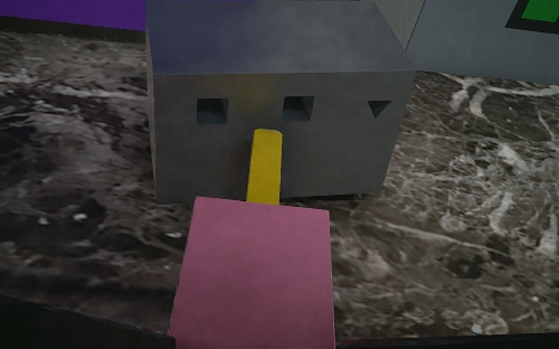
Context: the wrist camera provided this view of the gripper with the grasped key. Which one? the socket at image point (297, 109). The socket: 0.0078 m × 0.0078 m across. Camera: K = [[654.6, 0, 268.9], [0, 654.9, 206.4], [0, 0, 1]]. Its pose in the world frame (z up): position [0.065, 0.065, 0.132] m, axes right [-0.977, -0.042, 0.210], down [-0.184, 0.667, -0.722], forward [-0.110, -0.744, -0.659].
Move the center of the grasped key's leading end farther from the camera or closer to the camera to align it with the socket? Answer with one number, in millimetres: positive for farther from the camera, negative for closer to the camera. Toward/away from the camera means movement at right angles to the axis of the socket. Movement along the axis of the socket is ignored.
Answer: 0
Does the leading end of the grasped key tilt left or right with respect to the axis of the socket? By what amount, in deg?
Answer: 11° right
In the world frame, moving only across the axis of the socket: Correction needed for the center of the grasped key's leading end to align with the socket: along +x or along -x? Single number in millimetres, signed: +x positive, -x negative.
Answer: -8
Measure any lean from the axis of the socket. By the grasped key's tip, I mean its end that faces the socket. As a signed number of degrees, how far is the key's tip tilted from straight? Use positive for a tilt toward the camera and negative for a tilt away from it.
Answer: -9°
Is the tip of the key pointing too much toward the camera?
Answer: No
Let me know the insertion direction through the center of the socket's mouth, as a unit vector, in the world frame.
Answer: [0.23, -0.97, 0.00]
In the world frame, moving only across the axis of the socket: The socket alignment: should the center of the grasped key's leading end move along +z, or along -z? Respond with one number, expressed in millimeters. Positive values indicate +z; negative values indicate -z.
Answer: 5
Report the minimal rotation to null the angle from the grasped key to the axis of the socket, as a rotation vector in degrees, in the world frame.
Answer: [-3, -1, 14]
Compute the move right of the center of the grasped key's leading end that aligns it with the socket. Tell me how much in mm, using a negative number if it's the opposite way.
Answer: 9
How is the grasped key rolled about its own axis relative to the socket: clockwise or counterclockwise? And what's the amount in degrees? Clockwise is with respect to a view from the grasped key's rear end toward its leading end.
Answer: 1° clockwise
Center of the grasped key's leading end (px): x=267, y=137
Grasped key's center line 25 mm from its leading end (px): x=262, y=199
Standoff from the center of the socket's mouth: 6 mm
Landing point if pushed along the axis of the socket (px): x=262, y=122
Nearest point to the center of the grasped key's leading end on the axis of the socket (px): x=302, y=123
